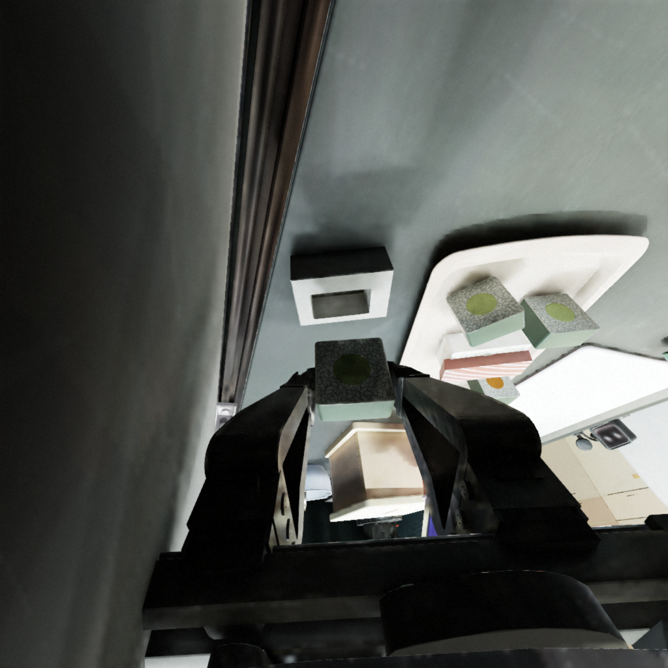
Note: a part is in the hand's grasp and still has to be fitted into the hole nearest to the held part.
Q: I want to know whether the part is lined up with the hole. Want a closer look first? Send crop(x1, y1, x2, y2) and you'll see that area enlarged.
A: crop(210, 260, 420, 470)
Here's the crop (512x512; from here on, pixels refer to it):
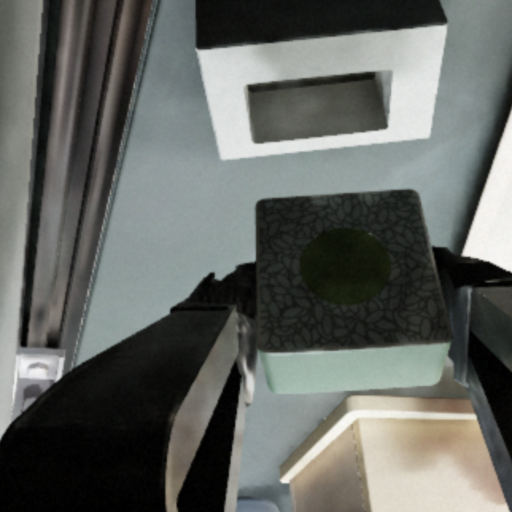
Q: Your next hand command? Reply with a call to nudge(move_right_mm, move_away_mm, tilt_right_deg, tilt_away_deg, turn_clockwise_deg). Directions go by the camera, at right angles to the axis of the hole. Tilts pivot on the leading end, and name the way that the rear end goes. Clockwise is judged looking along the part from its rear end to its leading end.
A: nudge(0.3, -2.5, 4, 0, 1)
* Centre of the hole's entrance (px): [319, 108]
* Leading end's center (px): [336, 217]
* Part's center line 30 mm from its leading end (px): [348, 337]
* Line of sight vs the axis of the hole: 45°
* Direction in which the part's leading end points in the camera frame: [-0.04, -0.79, 0.62]
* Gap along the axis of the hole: 34 mm
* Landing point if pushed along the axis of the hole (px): [319, 115]
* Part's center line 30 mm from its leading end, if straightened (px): [357, 335]
